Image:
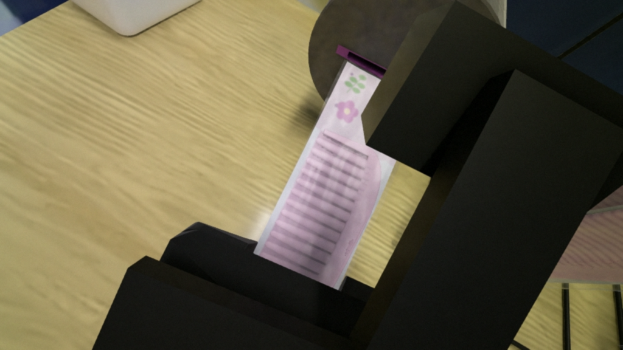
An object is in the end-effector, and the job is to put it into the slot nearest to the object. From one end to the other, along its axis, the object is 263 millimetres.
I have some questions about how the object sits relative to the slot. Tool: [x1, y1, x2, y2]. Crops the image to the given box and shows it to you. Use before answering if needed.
[180, 0, 470, 290]
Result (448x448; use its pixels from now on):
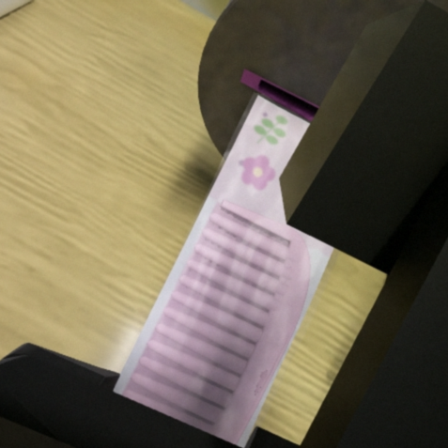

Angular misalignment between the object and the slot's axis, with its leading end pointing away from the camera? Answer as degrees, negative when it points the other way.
-20

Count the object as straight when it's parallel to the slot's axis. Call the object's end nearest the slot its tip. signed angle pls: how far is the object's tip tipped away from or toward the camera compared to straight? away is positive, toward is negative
-20°

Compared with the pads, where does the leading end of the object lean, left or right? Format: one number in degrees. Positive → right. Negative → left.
0

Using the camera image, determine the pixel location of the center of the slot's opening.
(326, 120)

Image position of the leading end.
(320, 124)

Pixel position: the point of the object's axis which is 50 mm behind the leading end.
(274, 227)

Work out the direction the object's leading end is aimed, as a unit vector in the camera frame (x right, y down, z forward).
[0.42, -0.90, 0.10]

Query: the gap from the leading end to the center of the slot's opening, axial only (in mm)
3 mm

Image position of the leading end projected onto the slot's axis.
(324, 125)

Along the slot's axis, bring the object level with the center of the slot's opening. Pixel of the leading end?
(322, 119)
